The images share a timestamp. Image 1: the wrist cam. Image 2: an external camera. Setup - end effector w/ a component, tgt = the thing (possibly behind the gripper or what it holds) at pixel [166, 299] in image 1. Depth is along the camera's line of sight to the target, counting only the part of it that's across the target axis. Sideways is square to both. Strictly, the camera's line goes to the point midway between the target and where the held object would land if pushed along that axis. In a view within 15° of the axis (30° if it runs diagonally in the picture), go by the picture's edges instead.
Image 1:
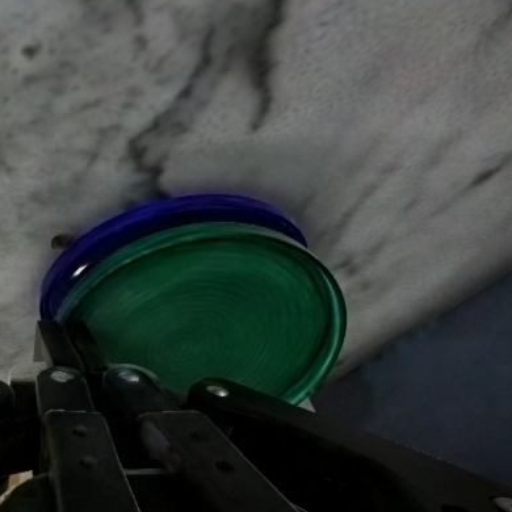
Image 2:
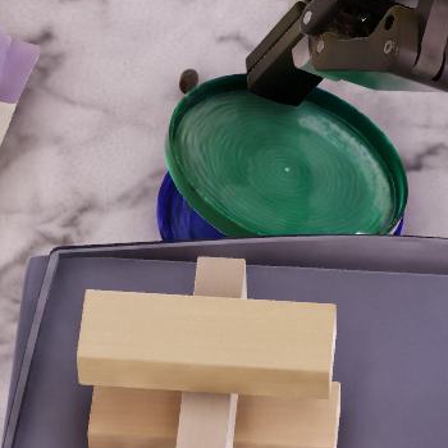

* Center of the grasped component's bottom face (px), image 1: (182, 343)
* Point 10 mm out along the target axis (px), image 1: (173, 322)
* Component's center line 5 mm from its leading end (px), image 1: (186, 353)
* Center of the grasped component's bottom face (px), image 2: (283, 174)
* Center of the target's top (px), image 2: (280, 207)
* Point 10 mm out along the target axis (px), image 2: (279, 190)
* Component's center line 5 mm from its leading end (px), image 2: (287, 165)
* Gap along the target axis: 19.1 mm
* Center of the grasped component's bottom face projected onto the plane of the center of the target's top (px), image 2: (283, 207)
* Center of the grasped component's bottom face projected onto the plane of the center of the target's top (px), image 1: (167, 296)

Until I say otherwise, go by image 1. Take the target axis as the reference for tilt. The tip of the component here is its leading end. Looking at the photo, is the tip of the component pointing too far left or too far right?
It's pointing too far left.

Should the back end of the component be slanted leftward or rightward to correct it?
It should be slanted leftward.

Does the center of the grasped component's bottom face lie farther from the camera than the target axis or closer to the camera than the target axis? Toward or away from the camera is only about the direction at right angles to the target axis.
Closer

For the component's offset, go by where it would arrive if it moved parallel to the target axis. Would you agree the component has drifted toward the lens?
Yes

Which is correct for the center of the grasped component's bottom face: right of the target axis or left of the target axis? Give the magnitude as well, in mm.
0.6 mm right

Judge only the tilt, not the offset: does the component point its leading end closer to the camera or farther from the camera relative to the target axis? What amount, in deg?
19.1 degrees farther

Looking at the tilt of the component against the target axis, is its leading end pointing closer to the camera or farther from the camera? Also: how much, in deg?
19.1 degrees farther

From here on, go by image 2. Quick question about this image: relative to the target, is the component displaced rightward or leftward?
It's displaced rightward.
